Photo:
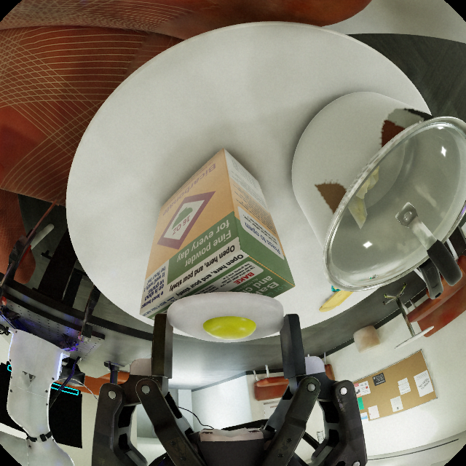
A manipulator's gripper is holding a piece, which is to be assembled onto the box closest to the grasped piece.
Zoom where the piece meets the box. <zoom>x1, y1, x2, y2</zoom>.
<zoom>140, 140, 420, 420</zoom>
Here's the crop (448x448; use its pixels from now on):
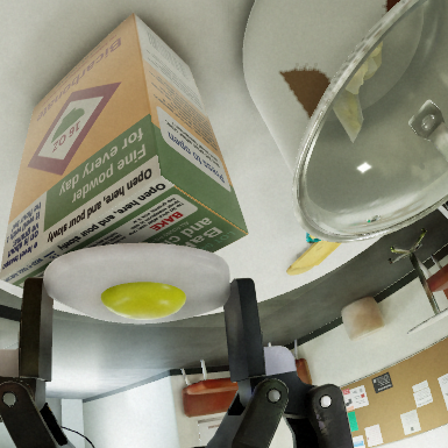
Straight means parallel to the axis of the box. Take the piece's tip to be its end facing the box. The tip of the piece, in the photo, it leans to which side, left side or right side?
right
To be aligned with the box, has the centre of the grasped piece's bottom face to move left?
yes
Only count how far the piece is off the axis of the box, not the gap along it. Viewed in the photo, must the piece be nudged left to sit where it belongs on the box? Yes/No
Yes
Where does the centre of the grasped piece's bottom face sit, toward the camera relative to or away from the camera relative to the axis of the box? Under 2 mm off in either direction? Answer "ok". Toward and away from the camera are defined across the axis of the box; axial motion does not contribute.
away
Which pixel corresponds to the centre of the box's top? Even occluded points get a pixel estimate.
(113, 264)
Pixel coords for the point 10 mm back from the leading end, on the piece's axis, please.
(143, 311)
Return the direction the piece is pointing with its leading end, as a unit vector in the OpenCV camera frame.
[-0.03, -0.68, 0.73]
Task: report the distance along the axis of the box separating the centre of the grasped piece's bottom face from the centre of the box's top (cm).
0.8
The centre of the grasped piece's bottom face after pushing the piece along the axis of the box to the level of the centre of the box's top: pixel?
(140, 268)
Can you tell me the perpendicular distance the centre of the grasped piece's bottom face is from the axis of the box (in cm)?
1.1
